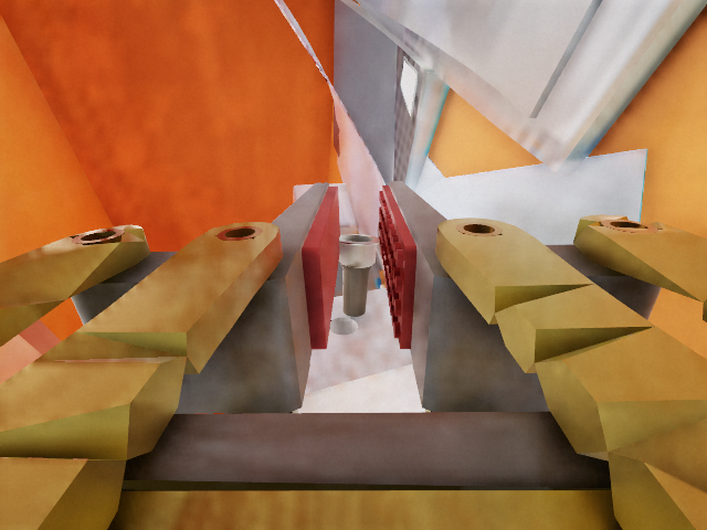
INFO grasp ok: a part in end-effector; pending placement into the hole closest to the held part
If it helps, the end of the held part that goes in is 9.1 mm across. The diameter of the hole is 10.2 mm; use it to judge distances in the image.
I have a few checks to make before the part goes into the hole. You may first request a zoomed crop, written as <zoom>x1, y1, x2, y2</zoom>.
<zoom>320, 240, 450, 370</zoom>
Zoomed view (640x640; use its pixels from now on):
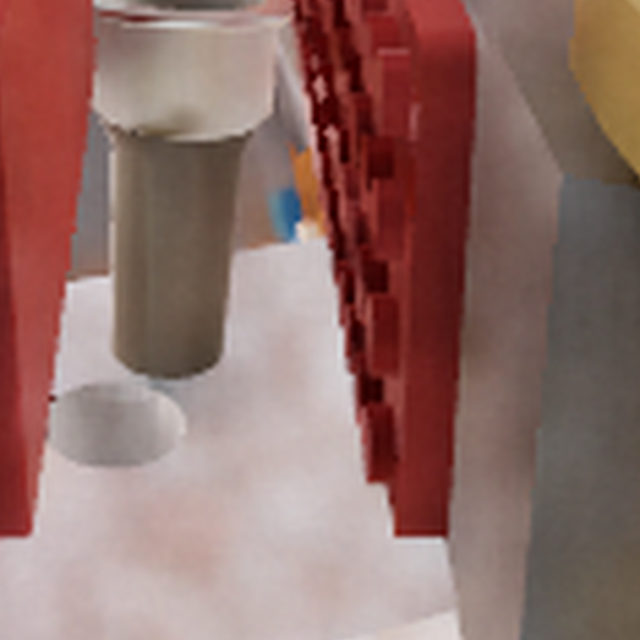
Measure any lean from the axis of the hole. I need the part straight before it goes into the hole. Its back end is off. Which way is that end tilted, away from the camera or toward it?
Away from the camera.
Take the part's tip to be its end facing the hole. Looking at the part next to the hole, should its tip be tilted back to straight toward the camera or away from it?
Its tip should be tilted back away from the camera.
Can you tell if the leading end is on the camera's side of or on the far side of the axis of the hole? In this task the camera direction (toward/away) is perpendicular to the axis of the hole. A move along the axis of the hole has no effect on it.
far side
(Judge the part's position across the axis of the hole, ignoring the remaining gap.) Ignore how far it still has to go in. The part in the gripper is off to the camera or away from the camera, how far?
Away from the camera, 5.0 mm.
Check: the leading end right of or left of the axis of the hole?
right
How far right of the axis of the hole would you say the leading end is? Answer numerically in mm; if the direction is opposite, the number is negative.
3.7
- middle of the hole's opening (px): [113, 423]
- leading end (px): [166, 358]
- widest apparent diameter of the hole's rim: 143 px
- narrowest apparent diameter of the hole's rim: 87 px
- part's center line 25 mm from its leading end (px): [184, 28]
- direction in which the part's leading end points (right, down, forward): [-0.05, 0.96, 0.29]
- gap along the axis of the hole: 2.3 mm
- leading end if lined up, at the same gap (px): [113, 397]
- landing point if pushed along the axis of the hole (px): [165, 383]
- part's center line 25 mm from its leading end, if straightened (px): [176, 47]
